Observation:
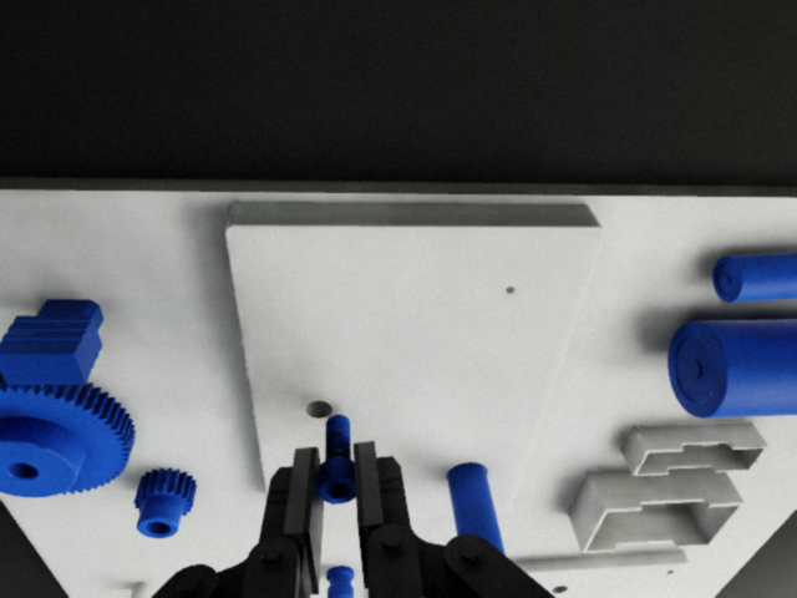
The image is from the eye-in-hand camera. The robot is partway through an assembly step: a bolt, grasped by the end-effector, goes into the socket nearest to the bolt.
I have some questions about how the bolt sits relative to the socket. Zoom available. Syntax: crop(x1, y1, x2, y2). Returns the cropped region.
crop(260, 390, 400, 530)
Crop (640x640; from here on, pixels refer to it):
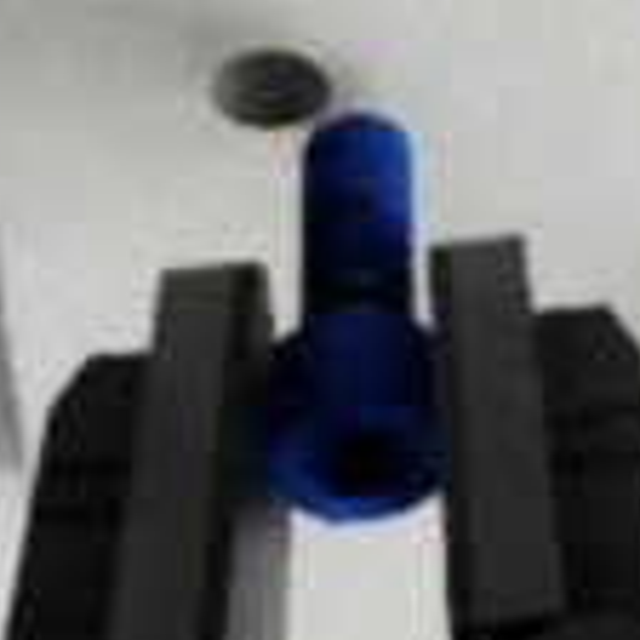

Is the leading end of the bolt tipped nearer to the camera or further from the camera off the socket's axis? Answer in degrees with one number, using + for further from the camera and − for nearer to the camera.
5.2

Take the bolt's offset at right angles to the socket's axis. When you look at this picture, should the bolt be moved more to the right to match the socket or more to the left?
left

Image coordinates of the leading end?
(355, 150)

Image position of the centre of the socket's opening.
(269, 91)

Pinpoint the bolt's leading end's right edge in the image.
(411, 149)

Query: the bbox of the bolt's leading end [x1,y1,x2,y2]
[300, 111, 411, 189]

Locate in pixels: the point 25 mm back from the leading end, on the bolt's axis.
(359, 425)

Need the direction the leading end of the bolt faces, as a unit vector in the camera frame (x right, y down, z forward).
[-0.10, -0.56, 0.82]

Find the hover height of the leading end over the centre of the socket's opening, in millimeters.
4.3 mm

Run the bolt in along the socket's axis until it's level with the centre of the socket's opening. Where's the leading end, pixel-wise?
(355, 105)

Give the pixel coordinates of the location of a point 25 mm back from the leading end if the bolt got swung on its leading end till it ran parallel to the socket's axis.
(357, 445)

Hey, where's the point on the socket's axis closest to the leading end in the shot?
(268, 136)
